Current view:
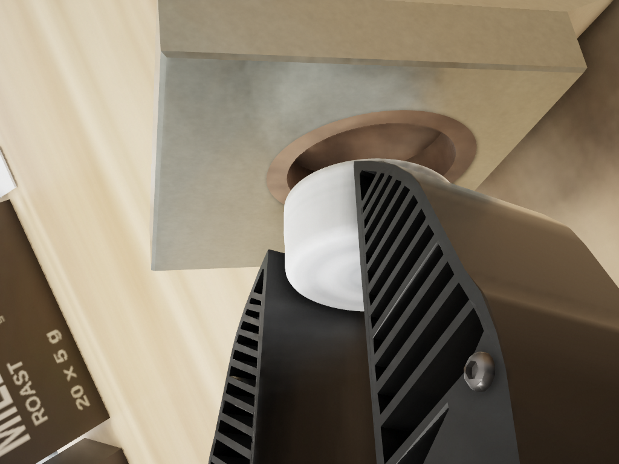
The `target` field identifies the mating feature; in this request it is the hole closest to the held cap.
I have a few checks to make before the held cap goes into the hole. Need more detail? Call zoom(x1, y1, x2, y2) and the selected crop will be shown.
zoom(210, 30, 550, 370)
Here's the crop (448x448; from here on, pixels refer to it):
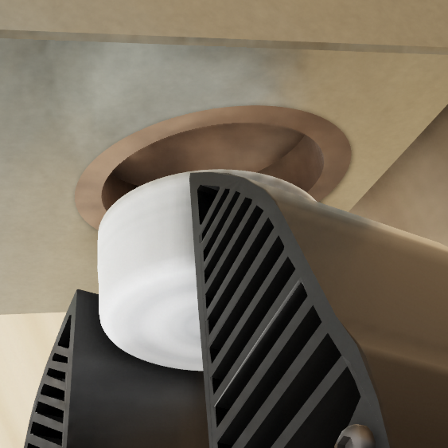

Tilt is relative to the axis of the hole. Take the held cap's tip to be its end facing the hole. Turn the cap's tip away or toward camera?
toward

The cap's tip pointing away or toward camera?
away

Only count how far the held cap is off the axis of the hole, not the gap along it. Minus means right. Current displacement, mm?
1.4 mm

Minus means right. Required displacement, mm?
-1.4 mm

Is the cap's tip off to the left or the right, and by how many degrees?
The right, 7°

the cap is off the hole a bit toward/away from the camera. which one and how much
toward, 2.4 mm
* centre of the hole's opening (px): [212, 184]
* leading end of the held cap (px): [212, 237]
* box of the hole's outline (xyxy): [102, 122, 323, 234]
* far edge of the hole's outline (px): [220, 230]
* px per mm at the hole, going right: 7.0
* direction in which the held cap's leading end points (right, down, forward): [0.01, -0.86, 0.52]
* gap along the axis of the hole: 9.2 mm
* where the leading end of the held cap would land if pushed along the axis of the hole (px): [201, 178]
